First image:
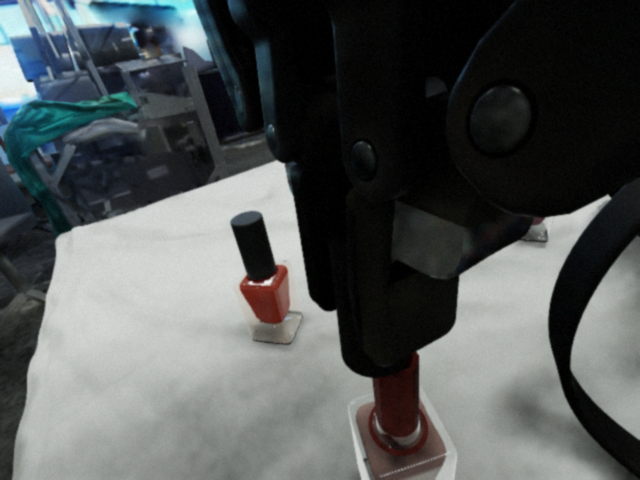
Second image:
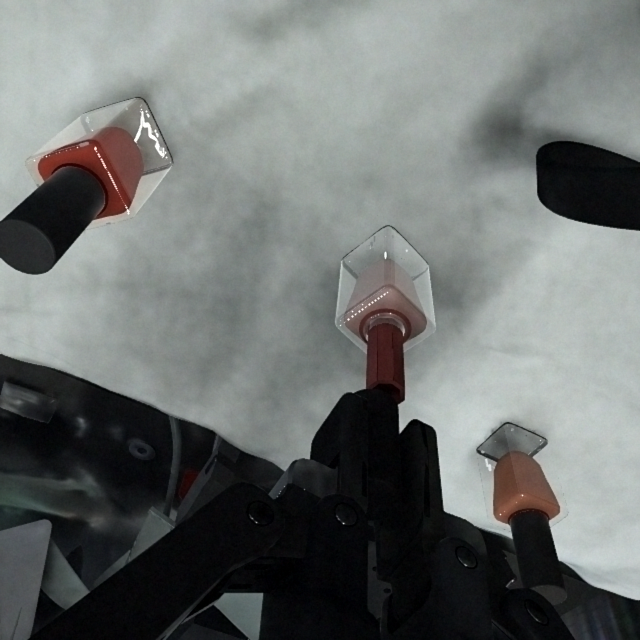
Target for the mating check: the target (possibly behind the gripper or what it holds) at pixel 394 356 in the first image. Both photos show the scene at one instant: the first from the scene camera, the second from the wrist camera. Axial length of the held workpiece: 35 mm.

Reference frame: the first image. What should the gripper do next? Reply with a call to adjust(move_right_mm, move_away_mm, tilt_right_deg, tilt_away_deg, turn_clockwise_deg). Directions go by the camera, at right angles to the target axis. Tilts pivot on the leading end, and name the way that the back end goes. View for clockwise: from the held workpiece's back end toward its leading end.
adjust(5.2, 1.2, -2, -4, 0)
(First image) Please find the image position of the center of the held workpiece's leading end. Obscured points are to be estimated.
(373, 351)
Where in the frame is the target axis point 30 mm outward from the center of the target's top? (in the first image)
(389, 264)
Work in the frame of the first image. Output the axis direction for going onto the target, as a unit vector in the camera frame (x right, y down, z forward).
[0.15, 0.85, 0.51]
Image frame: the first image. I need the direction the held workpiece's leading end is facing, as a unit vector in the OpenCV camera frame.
[0.11, 0.88, 0.45]
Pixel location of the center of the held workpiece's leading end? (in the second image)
(370, 409)
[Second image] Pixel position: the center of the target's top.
(385, 394)
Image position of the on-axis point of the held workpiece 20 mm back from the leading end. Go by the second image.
(369, 458)
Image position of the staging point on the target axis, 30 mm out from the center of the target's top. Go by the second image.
(386, 474)
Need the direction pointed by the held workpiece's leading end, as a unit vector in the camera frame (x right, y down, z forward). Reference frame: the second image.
[0.09, -0.55, 0.83]
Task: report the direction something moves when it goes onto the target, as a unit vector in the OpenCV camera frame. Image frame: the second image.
[0.09, -0.61, 0.79]
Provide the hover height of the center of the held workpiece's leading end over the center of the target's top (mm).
3.4
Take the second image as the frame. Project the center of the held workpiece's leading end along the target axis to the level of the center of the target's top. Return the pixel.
(371, 401)
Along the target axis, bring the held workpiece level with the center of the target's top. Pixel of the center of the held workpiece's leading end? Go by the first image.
(374, 360)
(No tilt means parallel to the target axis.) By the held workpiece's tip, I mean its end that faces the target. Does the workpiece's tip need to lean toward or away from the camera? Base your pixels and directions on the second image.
It needs to lean toward the camera.
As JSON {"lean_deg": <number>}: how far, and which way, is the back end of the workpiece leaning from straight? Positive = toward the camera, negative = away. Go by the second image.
{"lean_deg": 4.1}
